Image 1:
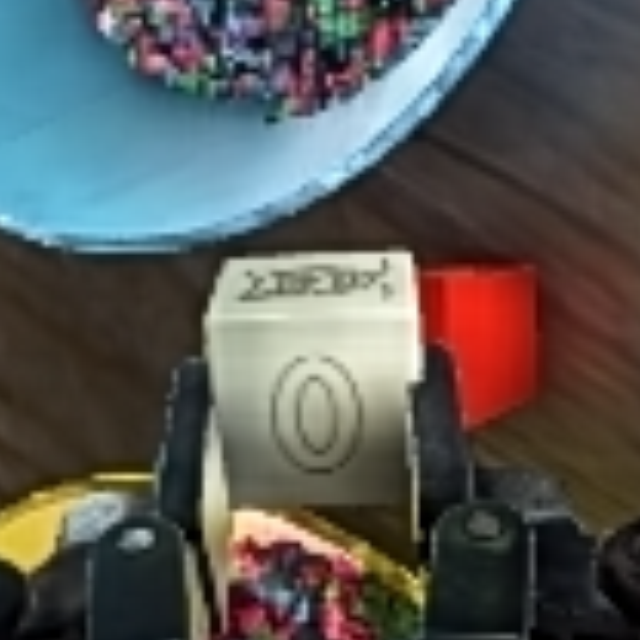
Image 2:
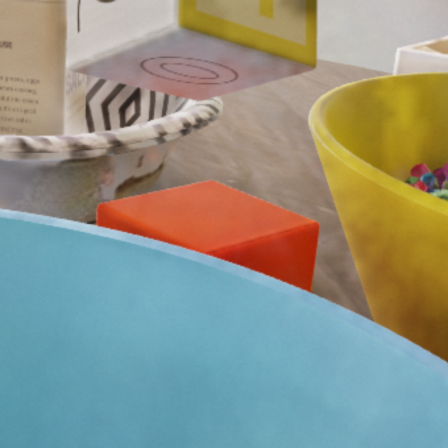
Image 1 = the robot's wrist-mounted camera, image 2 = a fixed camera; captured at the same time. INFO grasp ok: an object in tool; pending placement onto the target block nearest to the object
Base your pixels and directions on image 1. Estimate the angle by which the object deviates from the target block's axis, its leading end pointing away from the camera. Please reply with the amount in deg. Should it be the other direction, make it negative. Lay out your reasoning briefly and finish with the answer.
Leading end at (322,341)
20 mm back along its center line: (318,389)
If it were straight, that would be at (265,353)
The difference has a component of 36.6 px closer to the camera
At about 6.06 px/mm, that's 36.6 / 6.06 = 6.0 mm
Its rear end leans asin(6.0 / 20) = 17° that way, so its leading end points farther from the camera
Answer: 17
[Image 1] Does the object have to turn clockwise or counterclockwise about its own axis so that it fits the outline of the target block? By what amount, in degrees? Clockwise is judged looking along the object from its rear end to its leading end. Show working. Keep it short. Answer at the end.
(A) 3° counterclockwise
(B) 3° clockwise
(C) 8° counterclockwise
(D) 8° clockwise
Across its leading end, its midline runs from (230,345) to (414,337)
Matched to the target block, that would run from (231,349) to (414,333)
So it's rolled about 3° clockwise
Answer: A
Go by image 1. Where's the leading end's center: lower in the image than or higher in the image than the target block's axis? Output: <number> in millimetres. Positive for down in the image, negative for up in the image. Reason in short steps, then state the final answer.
Leading end at (322,341), target block at (374,358)
Gap along the axis ≈ 25.1 mm
Pushed straight on, it lands at (380,328)
Its miss has a component of 27.3 px up in the image
Scale that way ≈ 5.56 px/mm
Offset = 27.3 / 5.56 = 4.9 mm
Answer: -4.9
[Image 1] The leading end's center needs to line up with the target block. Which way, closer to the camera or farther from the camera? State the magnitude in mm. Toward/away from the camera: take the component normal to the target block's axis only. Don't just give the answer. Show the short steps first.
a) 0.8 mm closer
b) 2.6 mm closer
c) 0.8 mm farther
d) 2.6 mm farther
Image 1: leading end at (322,341), target block at (374,358)
Image 2: leading end at (190,71), target block at (208,211)
Let g be the gap along the axis, d the offset away from image 1's camera, and s the offset downward in image 1
s ≈ -4.9 mm
In image 1 it looks 7.3 mm out along the axis: 0.39 g + 0.92 d + 0.03 s = 7.3
In image 2 it looks 22.7 mm out along the axis: 0.94 g - 0.19 d + 0.29 s = 22.7
Solving: g = 25.1 mm, d = -2.6 mm
Answer: d
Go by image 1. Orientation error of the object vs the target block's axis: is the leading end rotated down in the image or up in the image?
up
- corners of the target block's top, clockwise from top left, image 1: (298,280), (447,276), (452,439), (305,435)
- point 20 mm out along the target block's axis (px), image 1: (328,370)
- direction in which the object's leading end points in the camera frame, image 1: [-0.03, -0.39, 0.92]
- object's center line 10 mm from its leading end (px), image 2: (191,11)
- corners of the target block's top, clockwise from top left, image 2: (93,202), (212,177), (323,221), (203,256)
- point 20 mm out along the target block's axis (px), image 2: (217,100)
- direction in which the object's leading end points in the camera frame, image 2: [-0.02, 1.00, -0.09]
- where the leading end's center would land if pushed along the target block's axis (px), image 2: (180,214)
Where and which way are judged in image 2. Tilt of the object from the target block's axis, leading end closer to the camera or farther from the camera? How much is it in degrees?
closer, 27°
